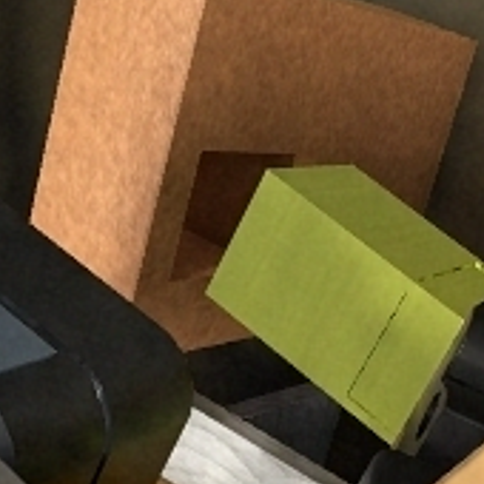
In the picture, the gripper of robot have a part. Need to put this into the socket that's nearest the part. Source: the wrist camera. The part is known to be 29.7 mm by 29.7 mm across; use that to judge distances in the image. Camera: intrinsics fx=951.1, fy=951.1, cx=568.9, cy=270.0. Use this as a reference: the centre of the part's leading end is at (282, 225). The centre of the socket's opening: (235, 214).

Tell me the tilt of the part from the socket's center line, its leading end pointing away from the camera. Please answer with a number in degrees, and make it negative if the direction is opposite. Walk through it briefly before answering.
If it were straight, the part would be seen about 54° from end-on
It's seen about 63° from end-on
Its rear end leans 63 - 54 = 9° away from the camera, so its leading end points towards the camera
So: -9
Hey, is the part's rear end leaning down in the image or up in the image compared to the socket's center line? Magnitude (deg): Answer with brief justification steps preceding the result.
Leading end at (282, 225)
30 mm back along its center line: (389, 309)
If it were straight, that would be at (396, 281)
The difference has a component of 28.5 px down in the image
At about 4.98 px/mm, that's 28.5 / 4.98 = 5.7 mm
Its rear end leans asin(5.7 / 30) = 11° that way, so its leading end points up in the image
So: 11° down
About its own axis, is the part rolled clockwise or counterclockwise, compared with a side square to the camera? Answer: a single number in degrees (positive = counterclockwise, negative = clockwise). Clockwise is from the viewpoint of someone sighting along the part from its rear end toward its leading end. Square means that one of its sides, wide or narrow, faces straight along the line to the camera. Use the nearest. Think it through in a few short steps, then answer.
Across its leading end, its midline runs from (253, 282) to (312, 166)
Square to the camera, that would run from (235, 281) to (327, 171)
So it's rolled about 27° counterclockwise
So: 27
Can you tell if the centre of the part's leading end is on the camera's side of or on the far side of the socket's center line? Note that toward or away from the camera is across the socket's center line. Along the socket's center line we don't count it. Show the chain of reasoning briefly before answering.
Leading end at (282, 225), socket at (235, 214)
Gap along the axis ≈ 26.3 mm
Pushed straight in, it lands at (190, 181)
Its miss has a component of 54.8 px towards the camera
Scale that way ≈ 2.97 px/mm
Offset = 54.8 / 2.97 = 18.5 mm
So: Camera's side
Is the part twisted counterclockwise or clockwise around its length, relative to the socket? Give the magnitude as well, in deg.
1° counterclockwise
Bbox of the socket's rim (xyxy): [168, 150, 295, 281]
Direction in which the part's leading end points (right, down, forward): [-0.79, -0.58, 0.21]
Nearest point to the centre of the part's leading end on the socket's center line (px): (321, 257)
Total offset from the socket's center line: 18.6 mm
